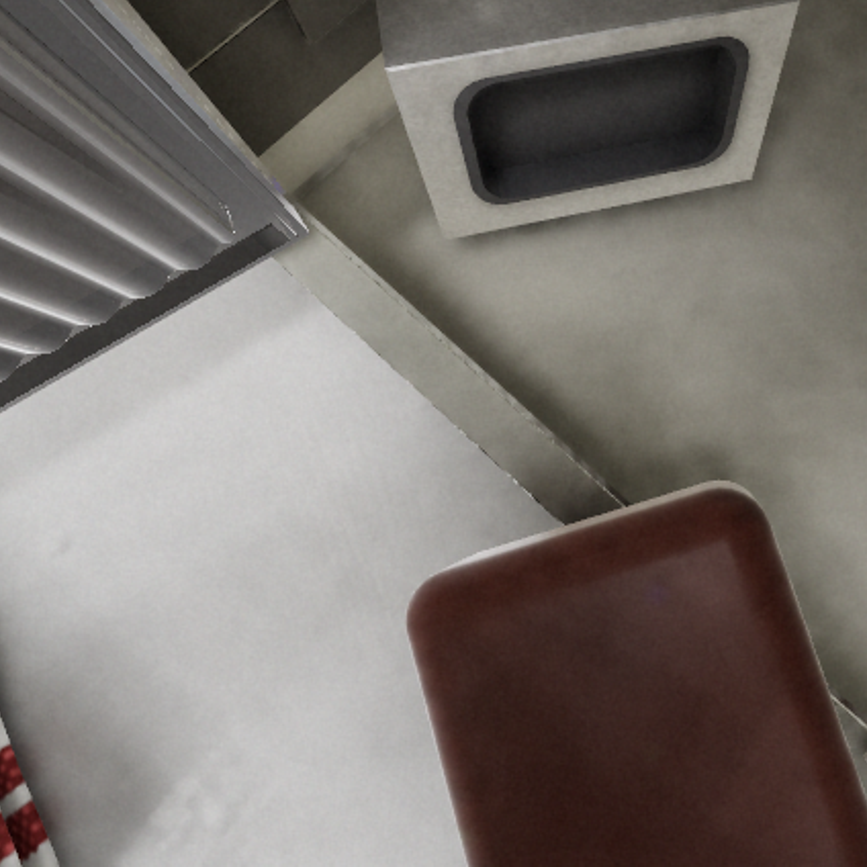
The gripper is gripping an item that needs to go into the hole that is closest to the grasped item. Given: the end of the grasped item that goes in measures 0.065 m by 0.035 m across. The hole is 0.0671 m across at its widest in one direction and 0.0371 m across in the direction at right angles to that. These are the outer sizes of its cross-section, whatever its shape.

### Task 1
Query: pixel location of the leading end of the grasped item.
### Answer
(580, 524)
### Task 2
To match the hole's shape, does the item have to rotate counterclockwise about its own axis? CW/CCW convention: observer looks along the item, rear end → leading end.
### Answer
No
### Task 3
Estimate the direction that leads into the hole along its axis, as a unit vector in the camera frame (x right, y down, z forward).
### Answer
[-0.23, -0.86, 0.45]
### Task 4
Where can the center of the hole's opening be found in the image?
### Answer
(604, 128)
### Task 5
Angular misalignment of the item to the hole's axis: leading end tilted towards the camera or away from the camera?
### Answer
Towards
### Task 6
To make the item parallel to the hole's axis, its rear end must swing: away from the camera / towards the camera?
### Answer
Towards
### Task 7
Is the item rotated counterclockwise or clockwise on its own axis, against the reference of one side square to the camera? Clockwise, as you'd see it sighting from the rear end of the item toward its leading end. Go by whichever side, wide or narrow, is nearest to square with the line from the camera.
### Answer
Counterclockwise
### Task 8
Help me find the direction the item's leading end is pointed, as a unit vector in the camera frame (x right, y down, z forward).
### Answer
[-0.30, -0.94, 0.15]
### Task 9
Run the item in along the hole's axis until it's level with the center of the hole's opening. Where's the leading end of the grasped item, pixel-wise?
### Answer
(494, 152)
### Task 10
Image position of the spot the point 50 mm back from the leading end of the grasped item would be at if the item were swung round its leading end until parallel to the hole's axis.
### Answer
(654, 844)
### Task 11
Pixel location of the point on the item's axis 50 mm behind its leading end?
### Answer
(665, 804)
